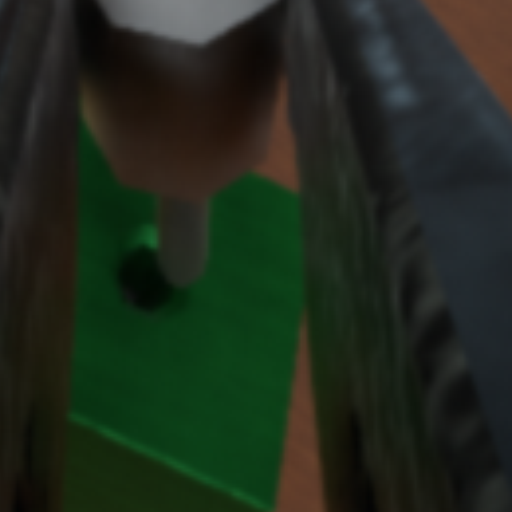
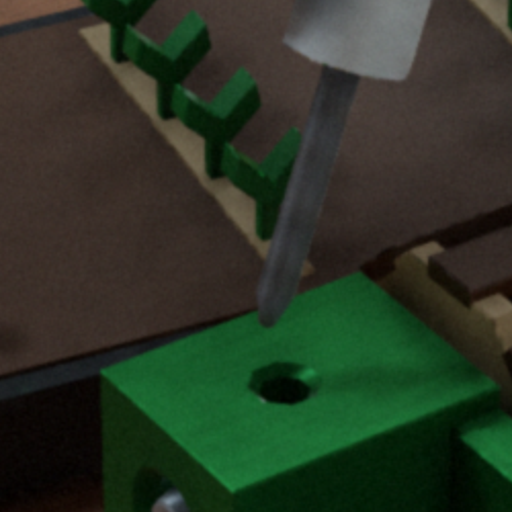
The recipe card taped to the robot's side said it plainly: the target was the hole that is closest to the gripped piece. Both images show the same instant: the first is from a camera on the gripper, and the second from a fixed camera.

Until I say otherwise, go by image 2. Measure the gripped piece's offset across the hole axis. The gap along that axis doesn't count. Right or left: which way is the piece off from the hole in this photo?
It's off to the left.

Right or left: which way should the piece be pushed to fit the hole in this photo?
It should be pushed to the right.

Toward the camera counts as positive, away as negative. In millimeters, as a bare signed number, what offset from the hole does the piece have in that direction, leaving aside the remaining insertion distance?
-1.8

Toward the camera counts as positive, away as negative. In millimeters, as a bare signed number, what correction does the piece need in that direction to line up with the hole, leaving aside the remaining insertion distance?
1.8

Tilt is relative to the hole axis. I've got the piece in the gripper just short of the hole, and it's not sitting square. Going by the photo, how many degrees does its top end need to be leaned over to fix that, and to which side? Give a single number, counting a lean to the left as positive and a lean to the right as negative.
16°

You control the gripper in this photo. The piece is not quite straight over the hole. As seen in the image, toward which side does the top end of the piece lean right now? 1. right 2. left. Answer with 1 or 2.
1

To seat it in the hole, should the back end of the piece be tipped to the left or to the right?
left

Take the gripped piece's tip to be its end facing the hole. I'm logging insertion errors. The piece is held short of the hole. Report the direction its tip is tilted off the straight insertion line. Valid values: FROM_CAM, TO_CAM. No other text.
TO_CAM

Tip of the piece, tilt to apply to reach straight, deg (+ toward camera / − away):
-20°

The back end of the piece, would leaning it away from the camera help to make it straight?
No
